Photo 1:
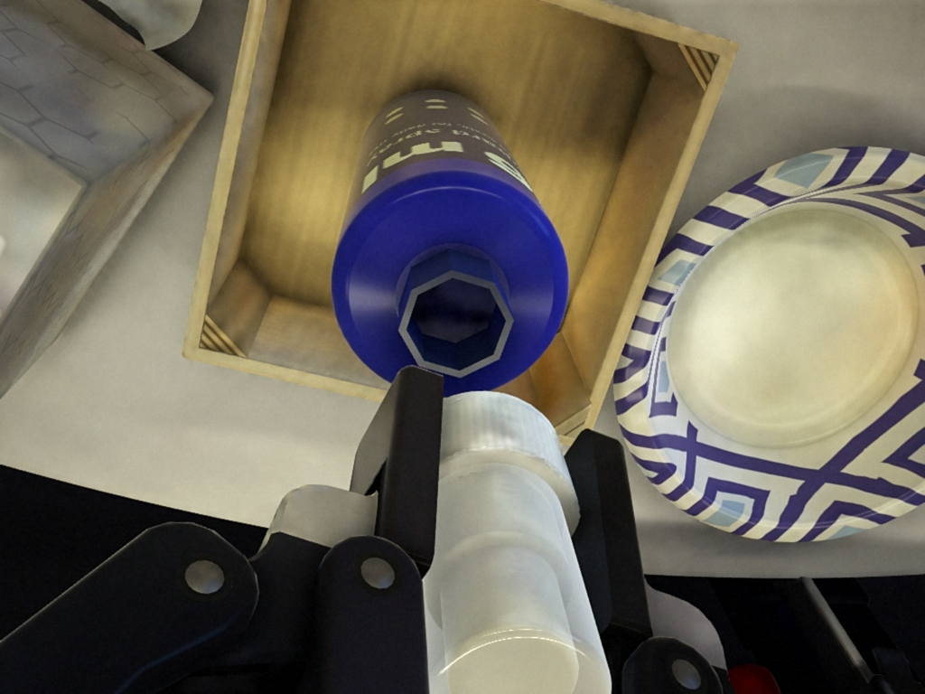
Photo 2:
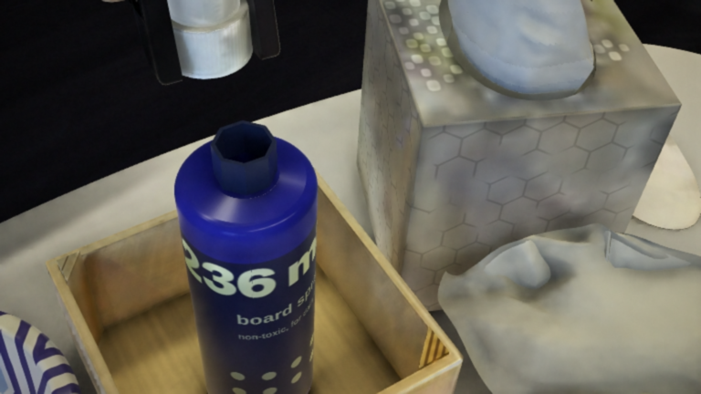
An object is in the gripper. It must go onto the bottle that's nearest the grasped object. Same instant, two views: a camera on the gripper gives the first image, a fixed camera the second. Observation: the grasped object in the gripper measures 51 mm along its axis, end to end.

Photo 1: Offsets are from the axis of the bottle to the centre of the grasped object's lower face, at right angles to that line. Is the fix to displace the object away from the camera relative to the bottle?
No

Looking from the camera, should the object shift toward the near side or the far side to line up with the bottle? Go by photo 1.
Near side
